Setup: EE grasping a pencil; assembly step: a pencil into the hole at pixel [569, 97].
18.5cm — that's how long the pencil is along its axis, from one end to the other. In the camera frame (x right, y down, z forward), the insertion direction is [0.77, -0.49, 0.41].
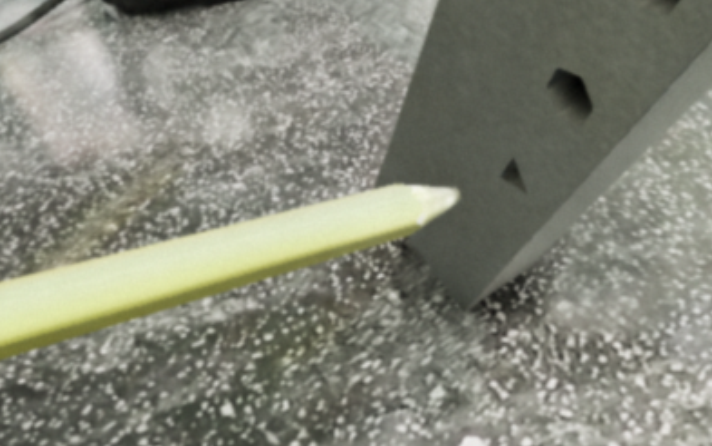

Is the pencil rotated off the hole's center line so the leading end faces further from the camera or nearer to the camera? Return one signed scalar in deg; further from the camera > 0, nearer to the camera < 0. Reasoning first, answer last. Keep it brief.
If it were straight, the pencil would be seen about 62° from end-on
It's seen about 52° from end-on
Its rear end leans 62 - 52 = 10° nearer to the camera, so its leading end points further from the camera
Answer: +10

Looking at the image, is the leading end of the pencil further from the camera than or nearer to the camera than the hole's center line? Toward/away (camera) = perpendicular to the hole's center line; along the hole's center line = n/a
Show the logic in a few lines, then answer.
Leading end at (457, 194), hole at (569, 97)
Gap along the axis ≈ 22.3 mm
Pushed straight in, it lands at (552, 139)
Its miss has a component of 34.4 px further from the camera
Scale that way ≈ 3.69 px/mm
Offset = 34.4 / 3.69 = 9.3 mm
Answer: Further
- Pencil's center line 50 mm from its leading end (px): (151, 278)
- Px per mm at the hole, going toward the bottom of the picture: 6.0
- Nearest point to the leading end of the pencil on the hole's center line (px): (467, 154)
